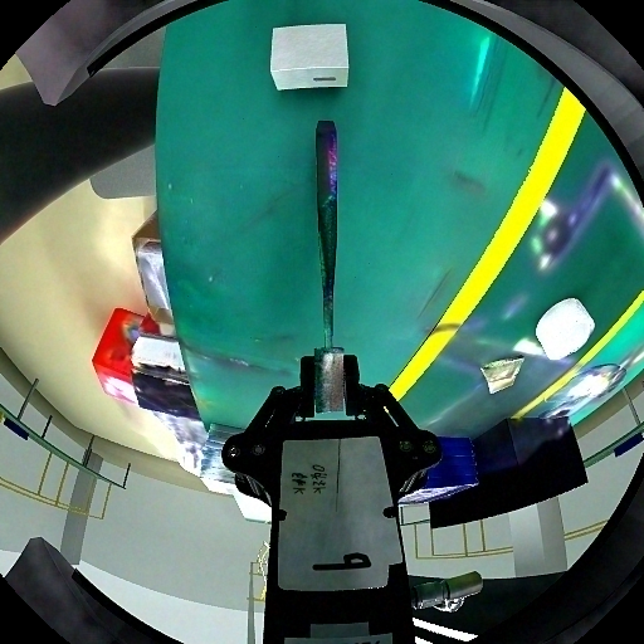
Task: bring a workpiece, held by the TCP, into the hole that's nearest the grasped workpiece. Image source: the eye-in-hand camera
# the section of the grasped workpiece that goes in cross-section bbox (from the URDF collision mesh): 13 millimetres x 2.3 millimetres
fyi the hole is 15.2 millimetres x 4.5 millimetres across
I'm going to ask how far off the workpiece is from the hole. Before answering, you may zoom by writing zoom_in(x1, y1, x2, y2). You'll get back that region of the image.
zoom_in(250, 70, 390, 210)
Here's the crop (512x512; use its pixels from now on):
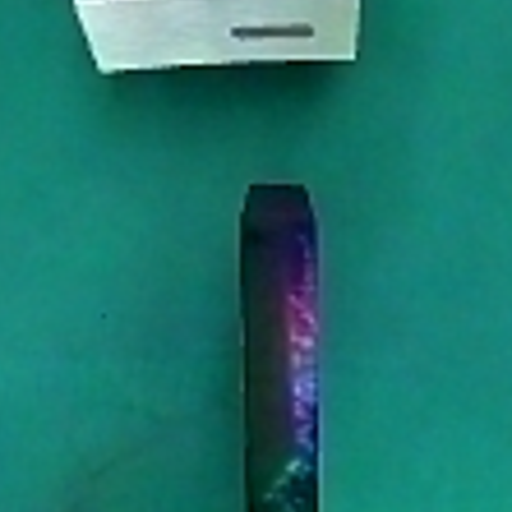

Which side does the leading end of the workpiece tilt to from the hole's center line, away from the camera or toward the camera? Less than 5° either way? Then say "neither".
away

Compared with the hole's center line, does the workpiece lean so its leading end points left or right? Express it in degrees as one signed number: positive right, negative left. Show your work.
Leading end at [277, 186]
50 mm back along its center line: [282, 439]
If it were straight, that would be at [283, 450]
The difference has a component of 1.0 px left
At about 6.13 px/mm, that's 1.0 / 6.13 = 0.2 mm
Its back end leans asin(0.2 / 50) = 0° that way
=> 0
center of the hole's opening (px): [274, 32]
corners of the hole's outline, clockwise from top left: [231, 27], [316, 25], [316, 37], [233, 39]
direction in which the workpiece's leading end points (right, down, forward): [-0.01, -0.99, -0.12]
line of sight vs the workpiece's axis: 56°
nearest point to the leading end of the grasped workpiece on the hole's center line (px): [278, 186]
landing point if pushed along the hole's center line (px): [273, 32]
